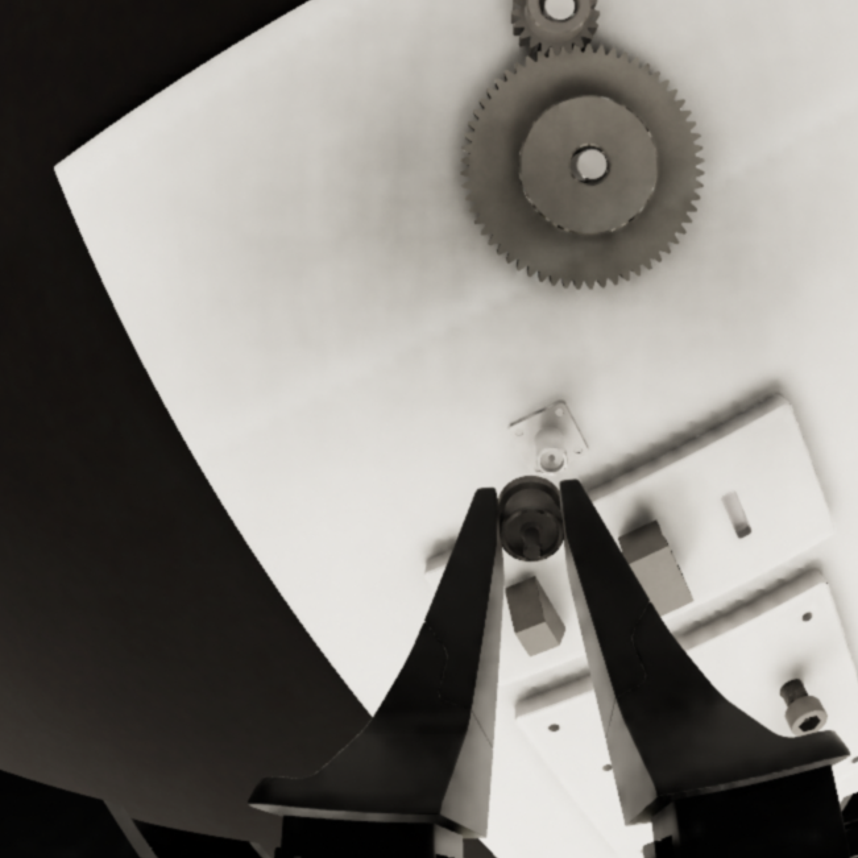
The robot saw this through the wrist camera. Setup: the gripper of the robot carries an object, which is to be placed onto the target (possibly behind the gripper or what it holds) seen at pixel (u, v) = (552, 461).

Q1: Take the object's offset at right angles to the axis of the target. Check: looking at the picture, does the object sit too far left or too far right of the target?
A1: Too far left

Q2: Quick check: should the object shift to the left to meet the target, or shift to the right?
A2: It should shift to the right.
